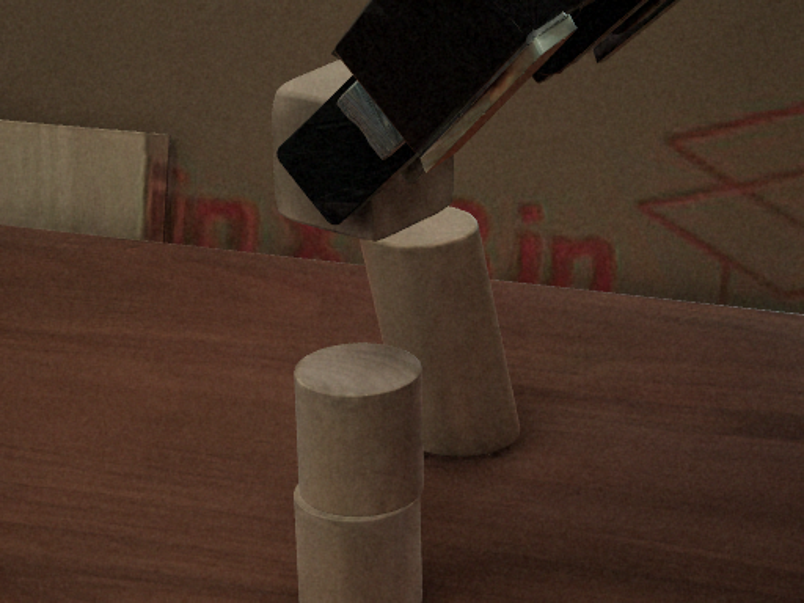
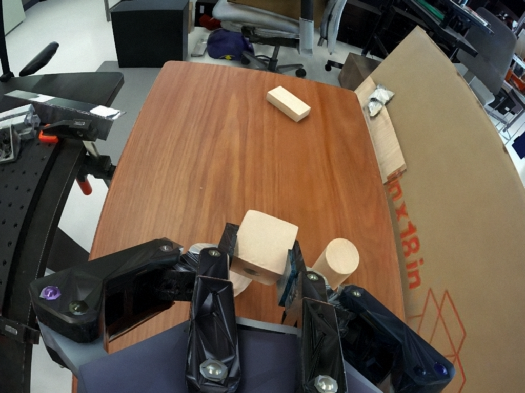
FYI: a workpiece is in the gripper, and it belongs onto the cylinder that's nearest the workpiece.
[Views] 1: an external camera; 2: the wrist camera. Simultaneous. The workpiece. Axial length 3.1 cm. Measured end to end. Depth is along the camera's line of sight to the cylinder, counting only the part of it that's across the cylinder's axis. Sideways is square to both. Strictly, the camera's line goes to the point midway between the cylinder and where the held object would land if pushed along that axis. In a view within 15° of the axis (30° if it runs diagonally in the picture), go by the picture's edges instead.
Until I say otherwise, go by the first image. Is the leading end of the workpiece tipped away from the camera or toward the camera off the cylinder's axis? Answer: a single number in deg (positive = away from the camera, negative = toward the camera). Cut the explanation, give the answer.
-0.7
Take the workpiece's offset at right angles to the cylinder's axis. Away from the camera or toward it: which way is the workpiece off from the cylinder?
away
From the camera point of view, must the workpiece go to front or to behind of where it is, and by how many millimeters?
To front, 8.7 mm
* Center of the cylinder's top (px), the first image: [357, 368]
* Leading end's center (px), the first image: [364, 212]
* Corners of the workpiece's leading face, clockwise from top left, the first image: [272, 218], [354, 181], [455, 205], [374, 244]
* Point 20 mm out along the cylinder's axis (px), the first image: [354, 286]
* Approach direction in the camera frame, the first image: [0.03, 0.92, 0.39]
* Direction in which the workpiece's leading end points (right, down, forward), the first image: [0.03, 0.92, 0.38]
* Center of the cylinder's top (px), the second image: [235, 269]
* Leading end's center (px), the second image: [255, 256]
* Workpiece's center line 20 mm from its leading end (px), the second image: [262, 245]
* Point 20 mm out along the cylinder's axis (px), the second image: [238, 262]
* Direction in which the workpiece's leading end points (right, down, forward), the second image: [-0.20, 0.49, 0.85]
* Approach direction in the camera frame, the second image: [-0.18, 0.49, 0.85]
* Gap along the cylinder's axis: 34.1 mm
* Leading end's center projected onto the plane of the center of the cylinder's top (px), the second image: [248, 269]
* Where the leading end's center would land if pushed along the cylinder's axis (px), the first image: [369, 351]
